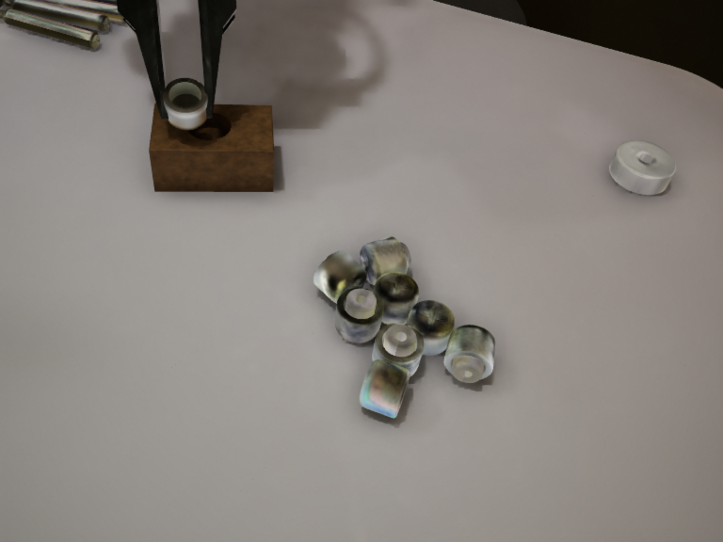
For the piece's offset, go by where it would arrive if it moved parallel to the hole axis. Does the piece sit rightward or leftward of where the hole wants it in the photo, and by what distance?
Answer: Leftward, 7 mm

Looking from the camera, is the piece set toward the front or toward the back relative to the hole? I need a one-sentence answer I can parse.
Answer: It is set toward the front.

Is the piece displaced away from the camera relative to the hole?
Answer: No

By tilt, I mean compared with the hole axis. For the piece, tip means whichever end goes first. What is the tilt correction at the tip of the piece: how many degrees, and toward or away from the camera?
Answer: 17° toward the camera
